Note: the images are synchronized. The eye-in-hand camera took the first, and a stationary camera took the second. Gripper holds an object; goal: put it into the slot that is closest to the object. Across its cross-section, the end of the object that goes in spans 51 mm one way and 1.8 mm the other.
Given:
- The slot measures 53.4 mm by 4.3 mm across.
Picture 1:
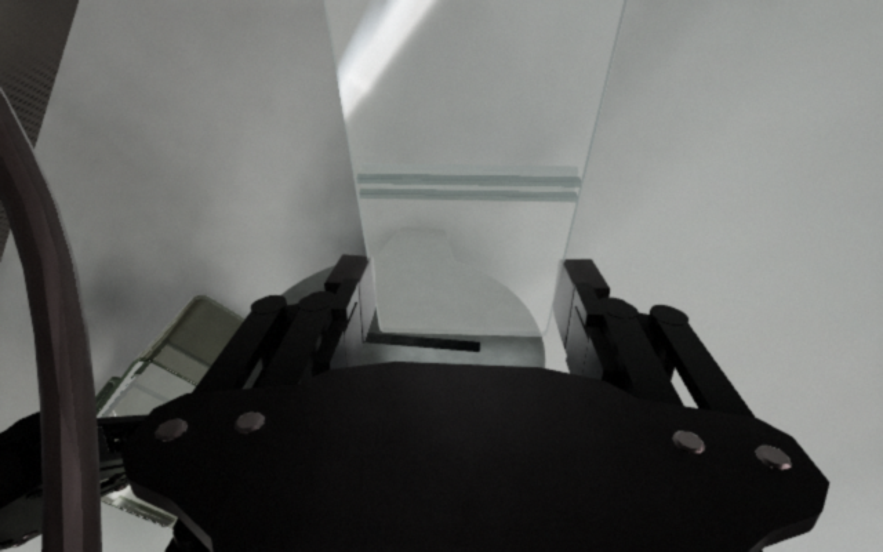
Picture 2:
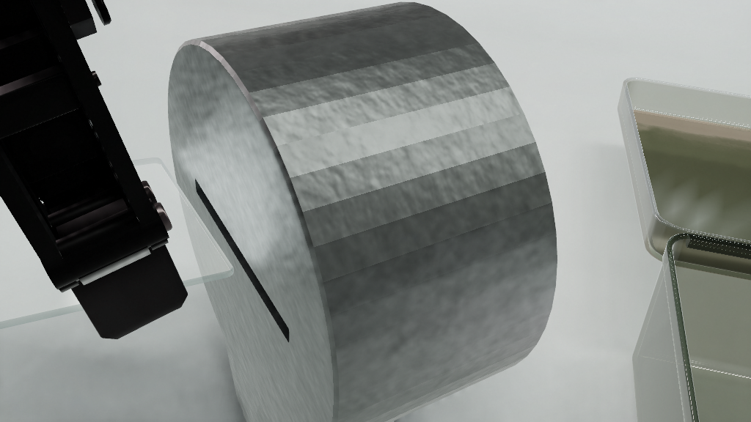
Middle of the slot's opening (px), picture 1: [393, 339]
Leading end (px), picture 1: [462, 332]
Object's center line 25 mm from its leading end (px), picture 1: [464, 276]
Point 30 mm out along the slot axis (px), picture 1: [387, 262]
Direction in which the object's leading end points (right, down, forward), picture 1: [0.01, 0.70, 0.72]
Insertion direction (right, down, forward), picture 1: [-0.01, 0.78, 0.62]
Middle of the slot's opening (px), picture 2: [237, 252]
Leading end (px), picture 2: [194, 210]
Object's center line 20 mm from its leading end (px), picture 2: [108, 225]
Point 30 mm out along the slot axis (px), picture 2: [98, 296]
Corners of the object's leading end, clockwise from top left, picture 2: [160, 156], [235, 268], [234, 275], [160, 162]
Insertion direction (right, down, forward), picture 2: [0.86, -0.27, 0.43]
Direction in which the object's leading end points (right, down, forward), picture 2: [0.84, -0.17, 0.51]
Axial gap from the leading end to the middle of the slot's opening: 2.5 mm
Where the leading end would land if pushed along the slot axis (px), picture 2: [204, 207]
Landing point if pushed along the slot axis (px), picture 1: [462, 338]
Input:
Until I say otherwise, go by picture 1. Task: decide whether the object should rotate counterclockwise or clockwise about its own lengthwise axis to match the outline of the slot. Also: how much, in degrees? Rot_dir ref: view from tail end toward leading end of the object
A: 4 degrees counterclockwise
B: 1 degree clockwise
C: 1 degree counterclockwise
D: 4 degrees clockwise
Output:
D
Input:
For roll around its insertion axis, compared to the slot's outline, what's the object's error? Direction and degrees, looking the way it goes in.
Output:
Counterclockwise 4°
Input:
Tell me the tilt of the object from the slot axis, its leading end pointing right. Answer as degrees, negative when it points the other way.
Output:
1
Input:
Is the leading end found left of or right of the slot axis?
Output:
Right
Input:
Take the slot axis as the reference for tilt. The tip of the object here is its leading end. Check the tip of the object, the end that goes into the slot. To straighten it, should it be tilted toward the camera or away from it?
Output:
Toward the camera
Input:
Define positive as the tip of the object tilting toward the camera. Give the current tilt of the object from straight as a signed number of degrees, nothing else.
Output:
-7
